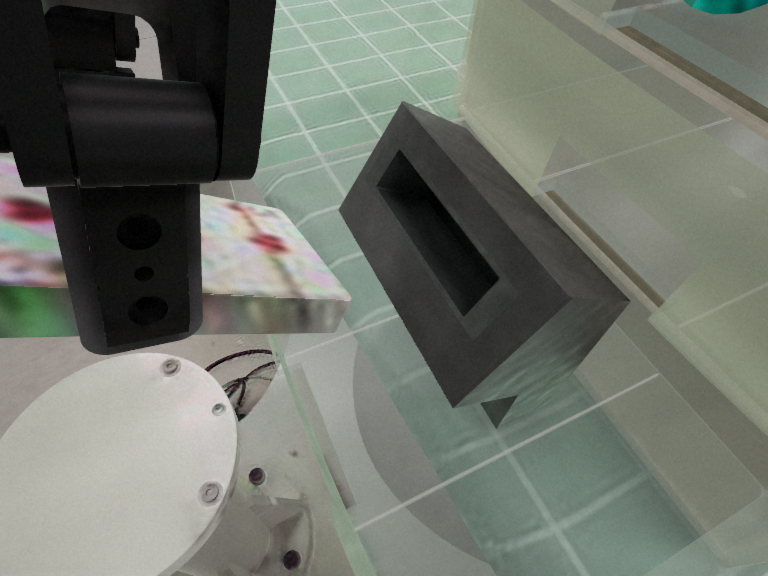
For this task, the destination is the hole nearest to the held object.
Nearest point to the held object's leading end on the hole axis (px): (367,214)
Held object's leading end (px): (308,264)

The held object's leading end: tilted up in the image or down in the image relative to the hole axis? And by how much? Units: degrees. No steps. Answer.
Down, 1 degree
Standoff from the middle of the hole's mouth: 25.3 mm
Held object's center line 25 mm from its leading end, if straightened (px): (235,257)

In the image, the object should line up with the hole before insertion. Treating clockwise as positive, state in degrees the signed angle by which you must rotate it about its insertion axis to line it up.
+13°

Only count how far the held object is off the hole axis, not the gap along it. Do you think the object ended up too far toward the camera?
No
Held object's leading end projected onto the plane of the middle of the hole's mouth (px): (367,269)
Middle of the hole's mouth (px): (428,225)
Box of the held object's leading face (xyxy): [271, 209, 355, 332]
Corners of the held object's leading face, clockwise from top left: (282,209), (355,299), (340,332), (271,238)
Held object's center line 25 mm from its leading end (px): (235,256)
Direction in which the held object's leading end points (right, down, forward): [0.75, 0.06, 0.66]
